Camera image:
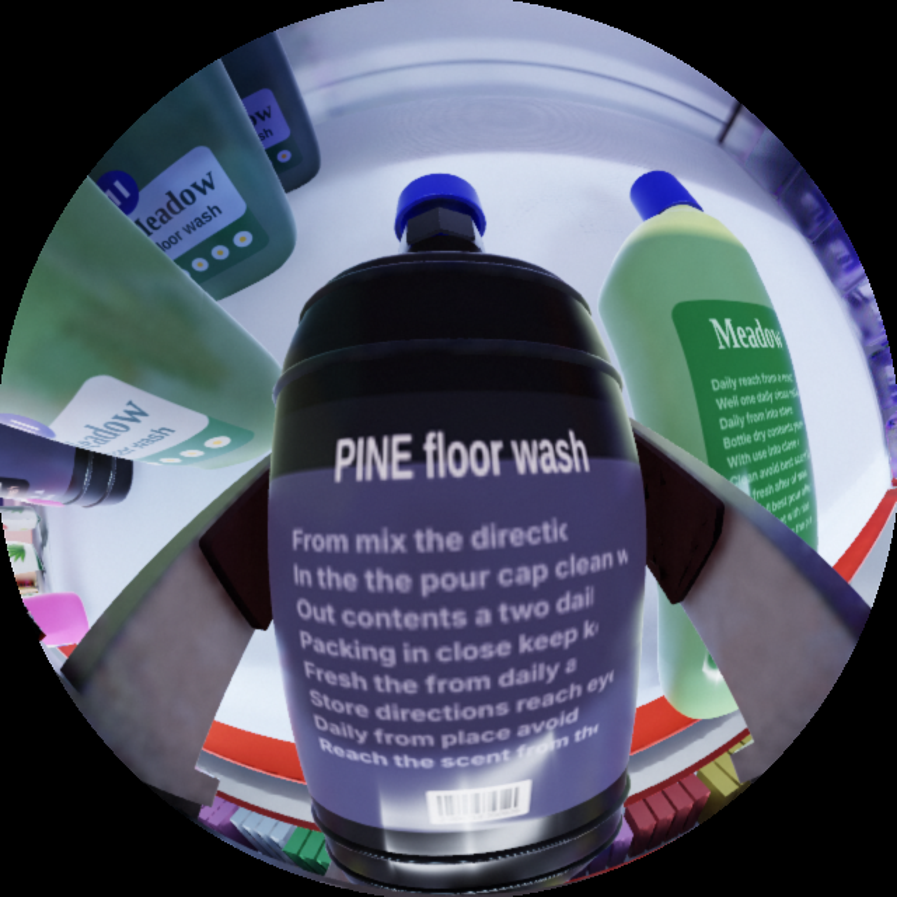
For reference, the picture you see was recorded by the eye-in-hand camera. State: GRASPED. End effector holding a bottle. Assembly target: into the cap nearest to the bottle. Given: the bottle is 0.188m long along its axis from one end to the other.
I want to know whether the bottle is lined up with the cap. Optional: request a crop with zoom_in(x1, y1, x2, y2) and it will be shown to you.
zoom_in(270, 180, 650, 560)
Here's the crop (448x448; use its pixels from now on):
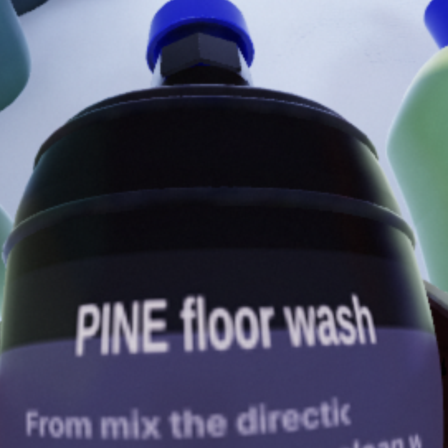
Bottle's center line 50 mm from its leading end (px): x=209, y=215
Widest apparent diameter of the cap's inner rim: 95 px
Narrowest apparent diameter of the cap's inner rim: 66 px
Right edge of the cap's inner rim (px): x=248, y=55
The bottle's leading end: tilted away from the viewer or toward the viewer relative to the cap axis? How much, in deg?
Away, 9.0 deg
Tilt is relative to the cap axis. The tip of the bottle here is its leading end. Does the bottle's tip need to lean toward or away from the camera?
It needs to lean toward the camera.
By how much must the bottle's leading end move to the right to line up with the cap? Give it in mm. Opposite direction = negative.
0.2
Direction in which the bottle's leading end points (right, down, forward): [-0.05, -0.95, 0.31]
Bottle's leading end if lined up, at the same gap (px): x=202, y=80
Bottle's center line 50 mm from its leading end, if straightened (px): x=213, y=232
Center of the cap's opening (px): x=200, y=57
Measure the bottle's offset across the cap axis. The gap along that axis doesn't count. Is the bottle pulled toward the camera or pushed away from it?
pulled
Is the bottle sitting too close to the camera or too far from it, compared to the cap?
Too close
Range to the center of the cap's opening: 12.0 cm
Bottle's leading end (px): x=200, y=72
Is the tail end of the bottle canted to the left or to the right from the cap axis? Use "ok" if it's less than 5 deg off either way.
ok
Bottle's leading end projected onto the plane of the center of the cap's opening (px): x=198, y=49
